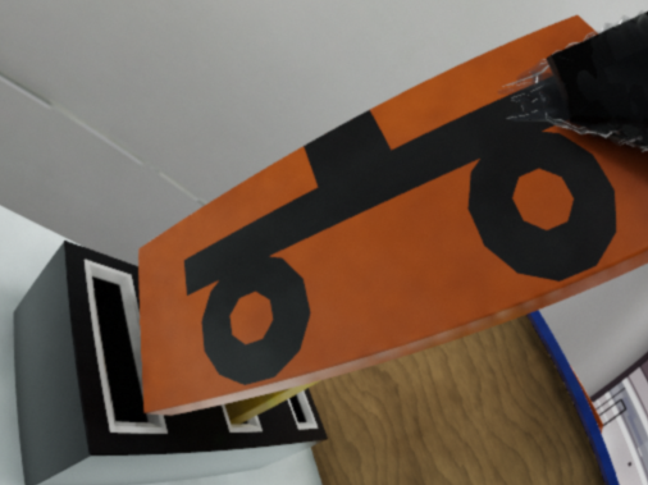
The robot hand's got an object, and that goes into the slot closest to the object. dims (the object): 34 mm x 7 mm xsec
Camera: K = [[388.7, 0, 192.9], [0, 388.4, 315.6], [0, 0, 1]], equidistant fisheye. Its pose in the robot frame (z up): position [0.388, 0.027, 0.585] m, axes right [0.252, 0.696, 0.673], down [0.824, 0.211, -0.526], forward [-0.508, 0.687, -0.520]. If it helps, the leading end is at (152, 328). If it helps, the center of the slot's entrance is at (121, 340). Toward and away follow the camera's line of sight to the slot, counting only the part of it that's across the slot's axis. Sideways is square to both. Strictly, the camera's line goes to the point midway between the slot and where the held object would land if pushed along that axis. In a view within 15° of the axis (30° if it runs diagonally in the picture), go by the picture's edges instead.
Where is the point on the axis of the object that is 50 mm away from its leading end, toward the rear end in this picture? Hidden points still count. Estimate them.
(406, 214)
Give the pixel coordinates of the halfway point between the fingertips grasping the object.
(571, 124)
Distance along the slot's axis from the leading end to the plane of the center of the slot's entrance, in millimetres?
10 mm
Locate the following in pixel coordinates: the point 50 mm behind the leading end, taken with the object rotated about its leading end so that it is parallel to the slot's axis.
(368, 152)
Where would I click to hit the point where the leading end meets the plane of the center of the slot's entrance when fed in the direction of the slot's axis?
(125, 351)
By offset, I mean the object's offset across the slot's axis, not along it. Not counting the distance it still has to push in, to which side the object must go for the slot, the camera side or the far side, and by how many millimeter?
To the far side, 1 mm.
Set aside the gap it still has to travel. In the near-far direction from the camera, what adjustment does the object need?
Move it farther from the camera.
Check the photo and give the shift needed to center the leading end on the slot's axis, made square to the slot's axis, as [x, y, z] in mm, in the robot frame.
[-2.6, -0.4, 0.0]
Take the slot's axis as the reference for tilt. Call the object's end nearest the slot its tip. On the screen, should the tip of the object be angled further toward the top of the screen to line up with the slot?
No
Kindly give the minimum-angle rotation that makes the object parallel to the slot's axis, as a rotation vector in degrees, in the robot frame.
[0, -14, 0]
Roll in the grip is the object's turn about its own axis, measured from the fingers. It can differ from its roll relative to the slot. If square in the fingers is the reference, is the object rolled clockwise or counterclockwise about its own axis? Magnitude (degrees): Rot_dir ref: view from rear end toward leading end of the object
clockwise, 1°
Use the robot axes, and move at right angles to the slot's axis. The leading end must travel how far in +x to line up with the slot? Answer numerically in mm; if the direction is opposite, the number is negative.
-3
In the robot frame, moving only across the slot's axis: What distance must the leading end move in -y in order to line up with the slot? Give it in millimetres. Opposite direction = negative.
0
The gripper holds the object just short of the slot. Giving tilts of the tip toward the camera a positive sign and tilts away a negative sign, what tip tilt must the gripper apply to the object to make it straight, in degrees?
+9°
